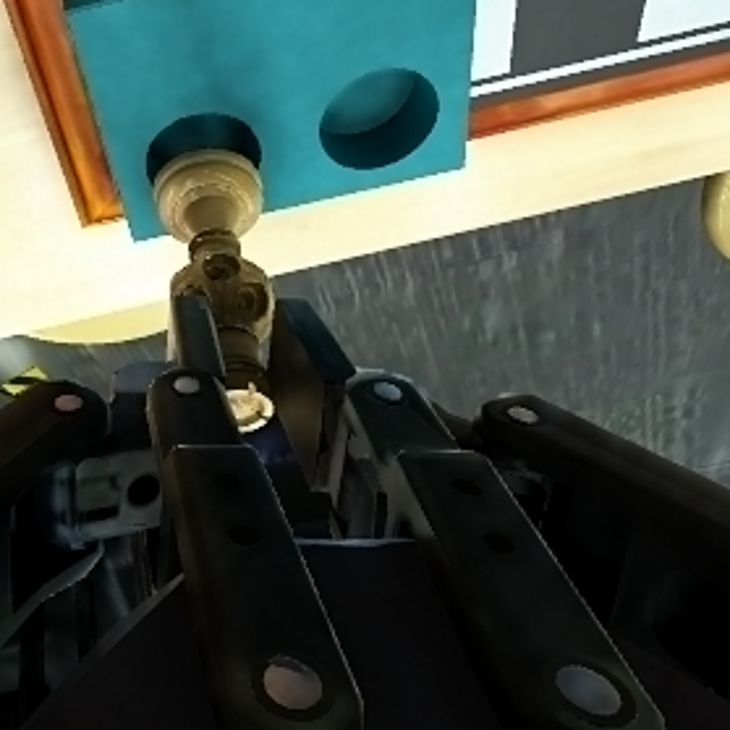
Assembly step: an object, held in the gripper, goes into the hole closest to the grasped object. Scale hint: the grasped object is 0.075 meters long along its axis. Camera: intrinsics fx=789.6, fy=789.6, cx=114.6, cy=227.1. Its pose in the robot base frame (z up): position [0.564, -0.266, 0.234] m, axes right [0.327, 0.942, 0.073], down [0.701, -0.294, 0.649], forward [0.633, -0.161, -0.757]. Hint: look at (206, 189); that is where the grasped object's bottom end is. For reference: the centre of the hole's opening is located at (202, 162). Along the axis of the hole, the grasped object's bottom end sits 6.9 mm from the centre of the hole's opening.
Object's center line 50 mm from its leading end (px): (224, 324)
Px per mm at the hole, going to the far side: 2.8
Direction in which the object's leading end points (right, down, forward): [0.00, -0.66, 0.75]
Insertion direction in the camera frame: [-0.07, -0.65, 0.76]
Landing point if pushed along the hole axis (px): (202, 175)

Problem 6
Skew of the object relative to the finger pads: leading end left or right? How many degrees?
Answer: 0 degrees

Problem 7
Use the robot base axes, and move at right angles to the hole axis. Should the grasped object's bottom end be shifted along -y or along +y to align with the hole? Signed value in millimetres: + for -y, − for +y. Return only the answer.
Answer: -1.2

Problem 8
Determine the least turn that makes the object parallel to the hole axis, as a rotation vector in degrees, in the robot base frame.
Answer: [-4, 1, 0]

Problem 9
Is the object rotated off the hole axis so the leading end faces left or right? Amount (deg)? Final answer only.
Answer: Right, 4 degrees

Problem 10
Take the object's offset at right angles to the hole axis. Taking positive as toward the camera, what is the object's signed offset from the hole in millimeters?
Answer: -4.3 mm

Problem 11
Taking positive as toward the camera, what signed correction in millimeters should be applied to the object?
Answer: +4.3 mm

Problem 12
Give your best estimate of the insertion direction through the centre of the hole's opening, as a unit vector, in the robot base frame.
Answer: [0.00, 0.00, -1.00]

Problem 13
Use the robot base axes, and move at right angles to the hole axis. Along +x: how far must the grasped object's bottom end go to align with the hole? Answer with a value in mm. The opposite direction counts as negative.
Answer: -4.3
